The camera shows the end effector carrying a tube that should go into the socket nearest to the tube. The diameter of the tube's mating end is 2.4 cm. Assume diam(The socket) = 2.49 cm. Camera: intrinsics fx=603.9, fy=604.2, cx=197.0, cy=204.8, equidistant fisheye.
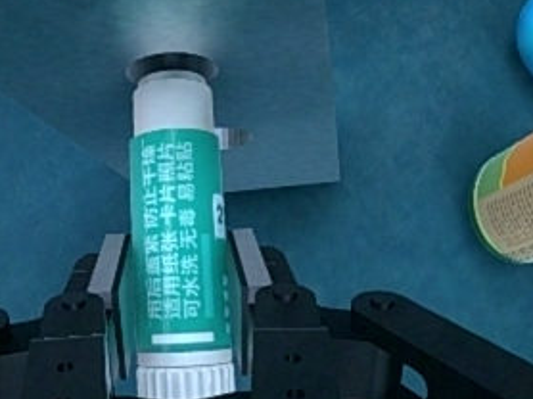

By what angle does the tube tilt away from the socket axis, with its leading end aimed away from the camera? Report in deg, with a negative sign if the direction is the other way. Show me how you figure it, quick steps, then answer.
If it were straight, the tube would be seen about 66° from end-on
It's seen about 67° from end-on
Its back end leans 67 - 66 = 1° further from the camera, so its leading end points nearer to the camera
So: -1
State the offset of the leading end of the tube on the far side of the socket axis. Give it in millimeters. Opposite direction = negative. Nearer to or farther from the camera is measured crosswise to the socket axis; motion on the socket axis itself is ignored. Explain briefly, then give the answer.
Leading end at [172, 83], socket at [171, 72]
Gap along the axis ≈ 1.5 mm
Pushed straight in, it lands at [171, 78]
Its miss has a component of 6.0 px further from the camera
Scale that way ≈ 1.51 px/mm
Offset = 6.0 / 1.51 = 4.0 mm
So: 4.0
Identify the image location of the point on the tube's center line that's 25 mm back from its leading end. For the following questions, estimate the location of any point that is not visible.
[175, 171]
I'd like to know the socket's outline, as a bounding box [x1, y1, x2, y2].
[125, 52, 217, 90]
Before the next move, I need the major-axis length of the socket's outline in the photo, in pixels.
92 px
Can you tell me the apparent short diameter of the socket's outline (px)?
38 px
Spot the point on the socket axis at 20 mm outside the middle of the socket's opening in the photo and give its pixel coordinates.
[174, 142]
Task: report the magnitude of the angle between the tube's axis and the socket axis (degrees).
1°
